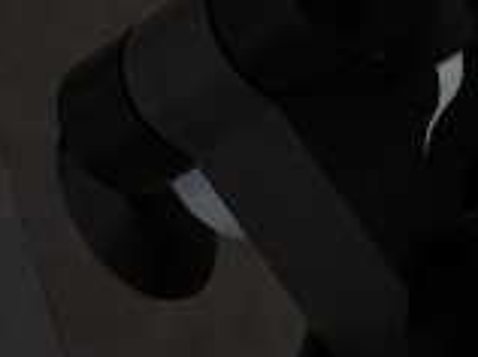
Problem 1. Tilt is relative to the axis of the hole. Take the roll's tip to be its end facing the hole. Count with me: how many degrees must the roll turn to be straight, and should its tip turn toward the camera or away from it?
24 degrees, toward the camera.

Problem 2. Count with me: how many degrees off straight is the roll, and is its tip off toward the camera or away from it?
24 degrees, away from the camera.

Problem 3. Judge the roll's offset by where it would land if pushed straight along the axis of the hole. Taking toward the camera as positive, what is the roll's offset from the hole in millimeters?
-10.0 mm

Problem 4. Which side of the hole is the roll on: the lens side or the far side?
the far side

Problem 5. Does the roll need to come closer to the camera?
Yes.

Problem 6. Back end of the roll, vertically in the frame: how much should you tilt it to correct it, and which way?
7°, up

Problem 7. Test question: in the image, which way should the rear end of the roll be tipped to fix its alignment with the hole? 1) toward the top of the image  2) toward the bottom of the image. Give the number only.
1

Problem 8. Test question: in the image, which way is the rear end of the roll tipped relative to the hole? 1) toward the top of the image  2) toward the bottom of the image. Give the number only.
2
